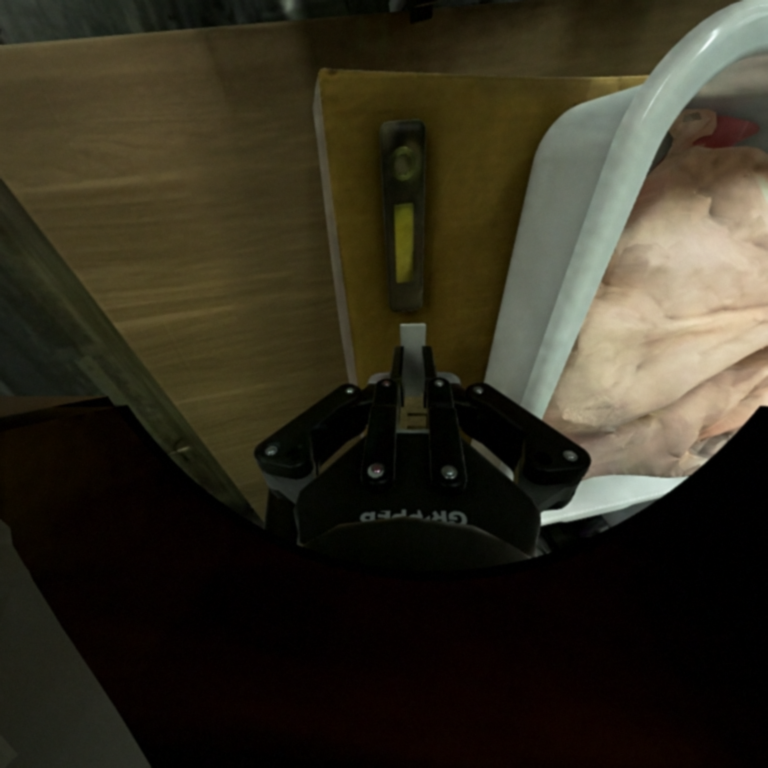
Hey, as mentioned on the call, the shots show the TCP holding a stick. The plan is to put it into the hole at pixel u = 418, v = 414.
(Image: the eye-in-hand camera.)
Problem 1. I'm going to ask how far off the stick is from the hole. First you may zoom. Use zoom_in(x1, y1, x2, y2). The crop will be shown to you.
zoom_in(360, 310, 490, 440)
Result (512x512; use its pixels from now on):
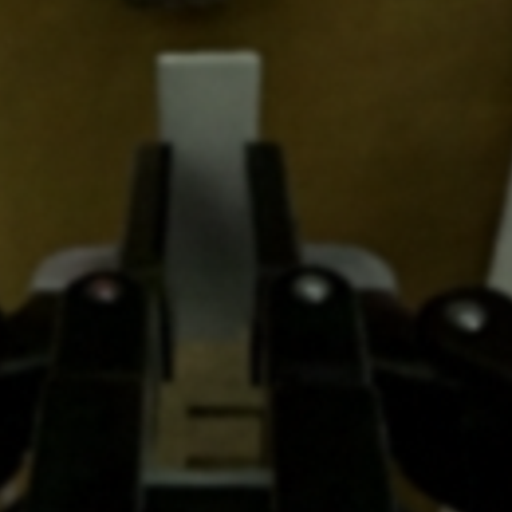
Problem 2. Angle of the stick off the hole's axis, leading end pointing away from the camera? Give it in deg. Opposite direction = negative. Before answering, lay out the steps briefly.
If it were straight, the stick would be seen about 48° from end-on
It's seen about 51° from end-on
Its rear end leans 51 - 48 = 3° away from the camera, so its leading end points toward the camera
So: -3
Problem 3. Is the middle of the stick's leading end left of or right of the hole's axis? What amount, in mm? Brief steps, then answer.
Leading end at [210, 339], hole at [228, 412]
Gap along the axis ≈ 21.7 mm
Pushed straight in, it lands at [209, 423]
Its miss has a component of 19.2 px left
Scale that way ≈ 5.2 px/mm
Offset = 19.2 / 5.2 = 3.7 mm
So: left, 3.7 mm
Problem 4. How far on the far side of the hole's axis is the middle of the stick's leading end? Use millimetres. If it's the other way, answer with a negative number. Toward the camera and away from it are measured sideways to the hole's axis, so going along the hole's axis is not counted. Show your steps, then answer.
Leading end at [210, 339], hole at [228, 412]
Gap along the axis ≈ 21.7 mm
Pushed straight in, it lands at [209, 423]
Its miss has a component of 11.4 px toward the camera
Scale that way ≈ 3.75 px/mm
Offset = 11.4 / 3.75 = 3.0 mm
So: -3.0
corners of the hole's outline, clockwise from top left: [186, 405], [271, 406], [271, 418], [186, 417]
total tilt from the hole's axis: 3 deg
